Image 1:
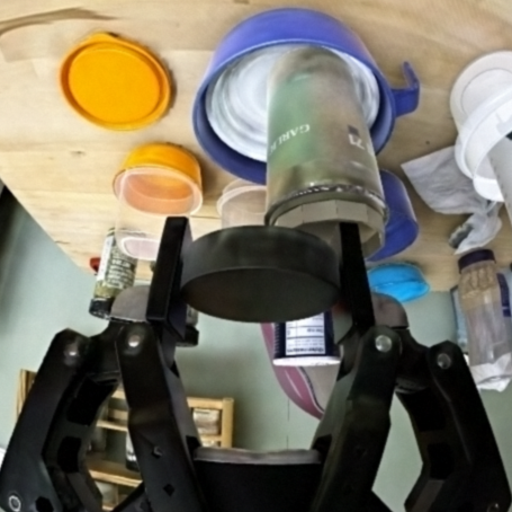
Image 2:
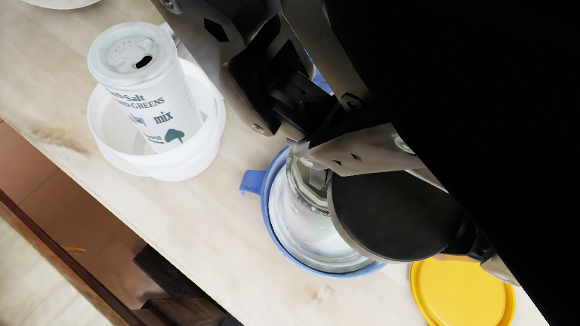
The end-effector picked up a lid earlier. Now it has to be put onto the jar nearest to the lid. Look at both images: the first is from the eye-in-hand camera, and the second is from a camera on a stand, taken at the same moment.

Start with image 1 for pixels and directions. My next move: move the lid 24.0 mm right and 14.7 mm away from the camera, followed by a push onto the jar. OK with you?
Not yet. Tilt the lid's rear end 4 degrees away from the camera, pivoting on its leading end. Then make that move, and slide it straight on.
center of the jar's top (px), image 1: x=329, y=247
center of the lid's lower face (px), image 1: x=260, y=266
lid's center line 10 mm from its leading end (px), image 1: x=260, y=295
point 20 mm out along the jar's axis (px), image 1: x=332, y=298
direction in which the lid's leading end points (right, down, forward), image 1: [0.02, -0.84, 0.54]
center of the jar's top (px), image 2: x=339, y=160
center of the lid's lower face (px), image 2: x=387, y=200
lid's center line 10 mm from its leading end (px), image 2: x=395, y=194
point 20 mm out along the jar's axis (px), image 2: x=348, y=141
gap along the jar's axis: 12.4 mm
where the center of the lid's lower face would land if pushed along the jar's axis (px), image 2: x=378, y=208
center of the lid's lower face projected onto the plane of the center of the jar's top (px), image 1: x=261, y=232
